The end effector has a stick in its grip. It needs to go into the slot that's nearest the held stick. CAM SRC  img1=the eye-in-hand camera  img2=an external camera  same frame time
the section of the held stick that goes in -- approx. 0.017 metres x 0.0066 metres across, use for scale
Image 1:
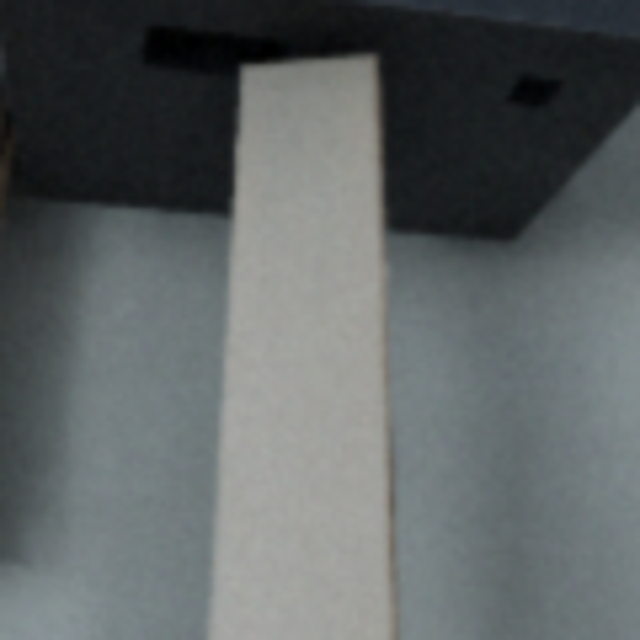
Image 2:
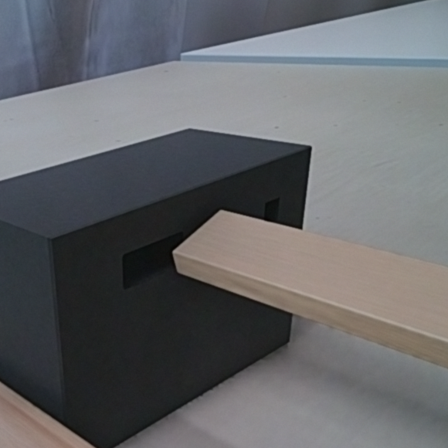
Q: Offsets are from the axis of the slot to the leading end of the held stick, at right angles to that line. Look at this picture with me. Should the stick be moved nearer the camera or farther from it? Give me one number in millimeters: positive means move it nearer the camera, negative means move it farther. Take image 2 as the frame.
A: +9.6 mm
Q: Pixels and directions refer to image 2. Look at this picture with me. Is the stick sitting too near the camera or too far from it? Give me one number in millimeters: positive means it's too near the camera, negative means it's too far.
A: -9.6 mm
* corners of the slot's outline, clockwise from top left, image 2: [122, 254], [183, 230], [182, 265], [123, 291]
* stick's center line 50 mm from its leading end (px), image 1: [306, 477]
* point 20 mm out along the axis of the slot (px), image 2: [226, 286]
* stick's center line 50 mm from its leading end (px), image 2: [422, 307]
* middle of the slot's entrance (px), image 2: [153, 260]
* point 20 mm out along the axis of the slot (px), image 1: [208, 191]
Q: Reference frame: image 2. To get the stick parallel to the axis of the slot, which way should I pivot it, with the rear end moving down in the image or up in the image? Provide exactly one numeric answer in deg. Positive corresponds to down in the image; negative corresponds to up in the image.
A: 0
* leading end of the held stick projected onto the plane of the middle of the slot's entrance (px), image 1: [311, 57]
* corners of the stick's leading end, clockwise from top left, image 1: [240, 63], [377, 52], [380, 83], [251, 93]
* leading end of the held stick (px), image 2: [198, 240]
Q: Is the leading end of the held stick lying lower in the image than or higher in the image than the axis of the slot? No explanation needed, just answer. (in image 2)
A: higher
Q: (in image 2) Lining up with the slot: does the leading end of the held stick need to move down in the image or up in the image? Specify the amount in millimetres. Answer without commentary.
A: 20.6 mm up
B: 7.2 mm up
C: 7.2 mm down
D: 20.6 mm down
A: C
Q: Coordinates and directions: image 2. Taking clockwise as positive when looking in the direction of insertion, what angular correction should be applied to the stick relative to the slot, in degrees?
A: 19°
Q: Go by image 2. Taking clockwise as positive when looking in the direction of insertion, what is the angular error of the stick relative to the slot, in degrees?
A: -19°
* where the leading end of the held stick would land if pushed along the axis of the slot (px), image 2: [190, 238]
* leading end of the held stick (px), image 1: [311, 73]
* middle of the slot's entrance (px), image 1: [218, 54]
